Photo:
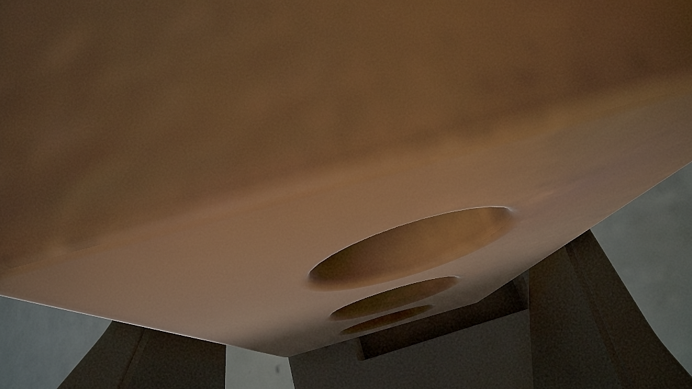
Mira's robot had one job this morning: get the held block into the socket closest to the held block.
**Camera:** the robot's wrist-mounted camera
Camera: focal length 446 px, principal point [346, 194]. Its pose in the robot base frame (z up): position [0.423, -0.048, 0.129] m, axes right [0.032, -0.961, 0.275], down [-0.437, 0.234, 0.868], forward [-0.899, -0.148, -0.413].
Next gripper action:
Swing the held block's back end 9 degrees to the left, pivoting on its leading end. Shift the held block 16.1 mm to the right. Then guide it straight in.
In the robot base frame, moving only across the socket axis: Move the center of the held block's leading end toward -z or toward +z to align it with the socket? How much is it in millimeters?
+z, 4.2 mm
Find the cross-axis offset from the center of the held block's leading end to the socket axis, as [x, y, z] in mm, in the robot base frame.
[3.6, -15.1, 4.2]
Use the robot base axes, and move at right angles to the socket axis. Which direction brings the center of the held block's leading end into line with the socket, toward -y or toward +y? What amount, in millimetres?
-y, 15.1 mm
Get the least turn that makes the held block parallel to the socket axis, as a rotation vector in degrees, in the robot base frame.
[-1, 2, 8]
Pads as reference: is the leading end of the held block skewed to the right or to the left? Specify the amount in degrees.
Left, 3 degrees
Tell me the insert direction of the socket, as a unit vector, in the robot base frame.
[-0.97, -0.23, 0.00]
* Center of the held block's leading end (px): [362, 260]
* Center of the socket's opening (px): [423, 271]
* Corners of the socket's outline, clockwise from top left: [325, 240], [482, 188], [536, 306], [358, 362]
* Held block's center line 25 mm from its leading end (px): [361, 233]
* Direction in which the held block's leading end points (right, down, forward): [0.04, 0.38, 0.93]
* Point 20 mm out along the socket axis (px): [420, 255]
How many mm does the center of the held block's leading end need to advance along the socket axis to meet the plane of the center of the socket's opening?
Can't tell exactly from nearly end-on: roughly 11 to 26 mm. A side view would help.
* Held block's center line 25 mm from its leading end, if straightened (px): [345, 234]
